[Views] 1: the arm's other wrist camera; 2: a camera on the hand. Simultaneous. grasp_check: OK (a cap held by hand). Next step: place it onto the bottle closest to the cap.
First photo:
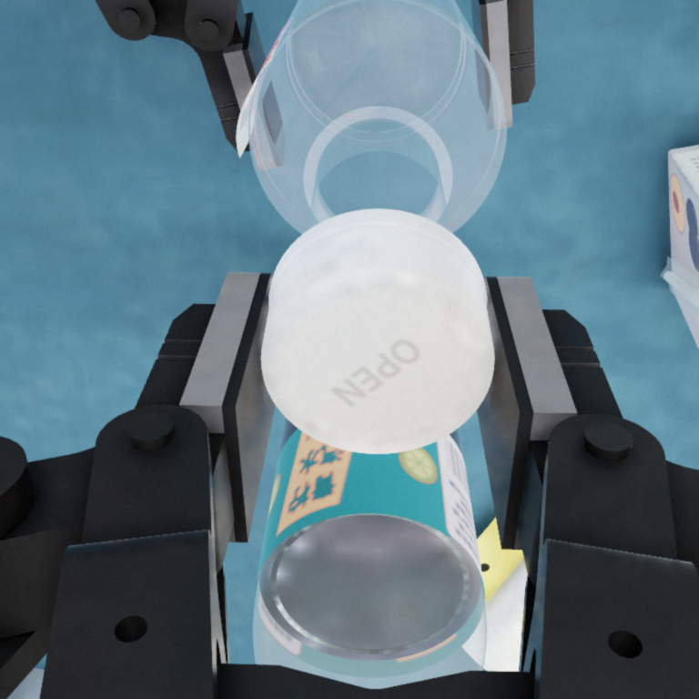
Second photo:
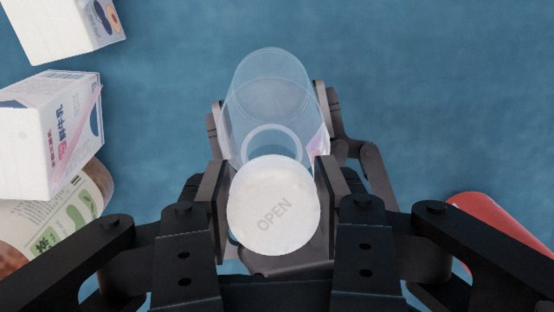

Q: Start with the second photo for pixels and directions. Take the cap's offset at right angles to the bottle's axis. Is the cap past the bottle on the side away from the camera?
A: No
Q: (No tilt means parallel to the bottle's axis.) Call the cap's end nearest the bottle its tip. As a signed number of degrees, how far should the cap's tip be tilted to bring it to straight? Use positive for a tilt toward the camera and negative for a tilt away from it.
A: +7°
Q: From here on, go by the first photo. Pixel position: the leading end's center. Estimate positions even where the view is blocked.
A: (377, 305)
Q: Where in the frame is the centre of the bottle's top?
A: (377, 183)
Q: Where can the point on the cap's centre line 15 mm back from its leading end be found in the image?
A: (377, 364)
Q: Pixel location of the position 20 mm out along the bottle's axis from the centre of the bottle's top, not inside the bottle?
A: (377, 219)
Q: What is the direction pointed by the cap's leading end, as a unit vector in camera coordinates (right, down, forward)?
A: [0.03, -0.60, 0.80]
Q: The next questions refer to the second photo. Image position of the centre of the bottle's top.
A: (272, 154)
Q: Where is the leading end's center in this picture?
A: (273, 196)
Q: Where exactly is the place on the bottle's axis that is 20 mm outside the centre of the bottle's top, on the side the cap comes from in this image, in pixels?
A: (272, 171)
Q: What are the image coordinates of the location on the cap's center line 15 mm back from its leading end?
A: (273, 212)
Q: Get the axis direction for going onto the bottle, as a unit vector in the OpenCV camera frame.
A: [-0.02, -0.39, 0.92]
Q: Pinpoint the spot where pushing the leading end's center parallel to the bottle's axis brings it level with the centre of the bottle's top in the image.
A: (271, 149)
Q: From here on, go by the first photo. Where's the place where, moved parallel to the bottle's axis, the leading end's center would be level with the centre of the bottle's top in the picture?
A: (377, 196)
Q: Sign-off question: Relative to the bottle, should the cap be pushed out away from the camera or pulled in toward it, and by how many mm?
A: In toward the camera, 2.8 mm
